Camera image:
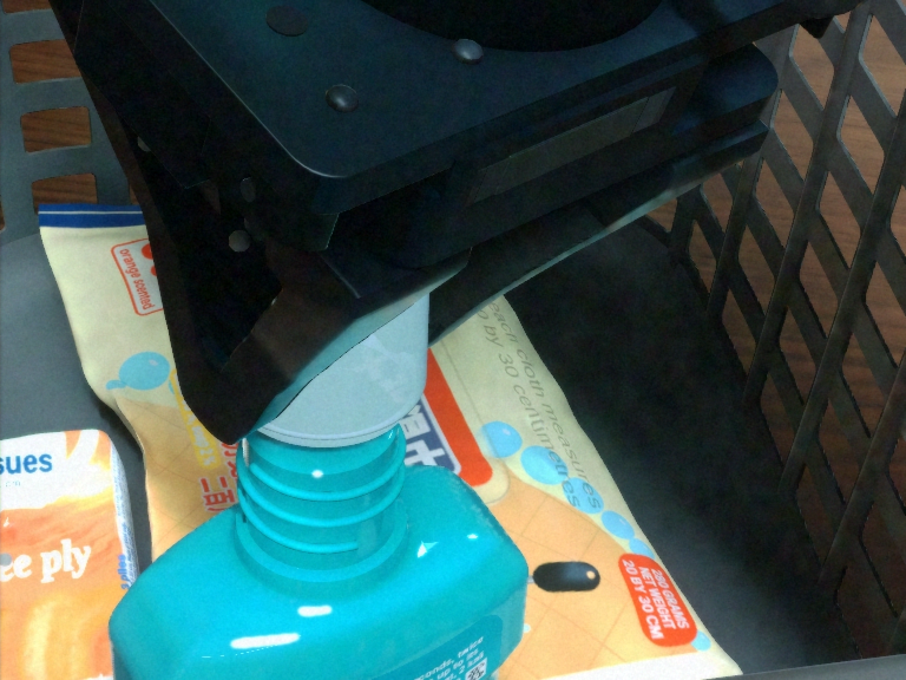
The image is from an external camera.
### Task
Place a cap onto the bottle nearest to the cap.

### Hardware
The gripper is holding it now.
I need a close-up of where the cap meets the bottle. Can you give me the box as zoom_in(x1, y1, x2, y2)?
zoom_in(170, 260, 460, 550)
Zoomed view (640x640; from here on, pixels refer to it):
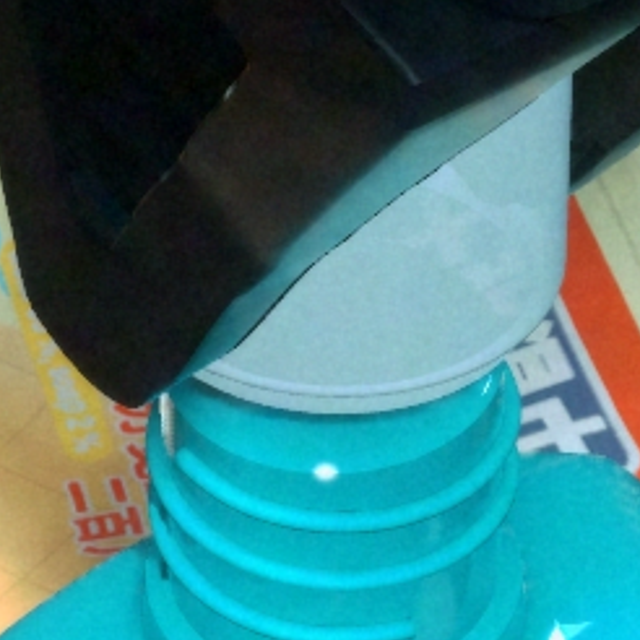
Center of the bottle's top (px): (332, 340)
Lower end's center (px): (335, 288)
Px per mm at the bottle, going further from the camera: 9.1
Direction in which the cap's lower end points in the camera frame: [-0.06, 0.81, 0.58]
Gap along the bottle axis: 3.0 mm
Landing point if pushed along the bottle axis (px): (335, 317)

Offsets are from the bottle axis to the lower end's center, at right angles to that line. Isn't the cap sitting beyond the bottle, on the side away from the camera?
Yes

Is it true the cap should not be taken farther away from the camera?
Yes

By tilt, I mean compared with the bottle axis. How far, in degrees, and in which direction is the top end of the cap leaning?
2° to the right

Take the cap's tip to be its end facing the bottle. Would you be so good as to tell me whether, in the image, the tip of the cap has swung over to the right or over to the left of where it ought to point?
It has swung 2° over to the left.

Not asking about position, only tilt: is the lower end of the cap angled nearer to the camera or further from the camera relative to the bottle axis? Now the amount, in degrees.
Nearer, 5°

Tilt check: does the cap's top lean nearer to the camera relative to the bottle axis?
No
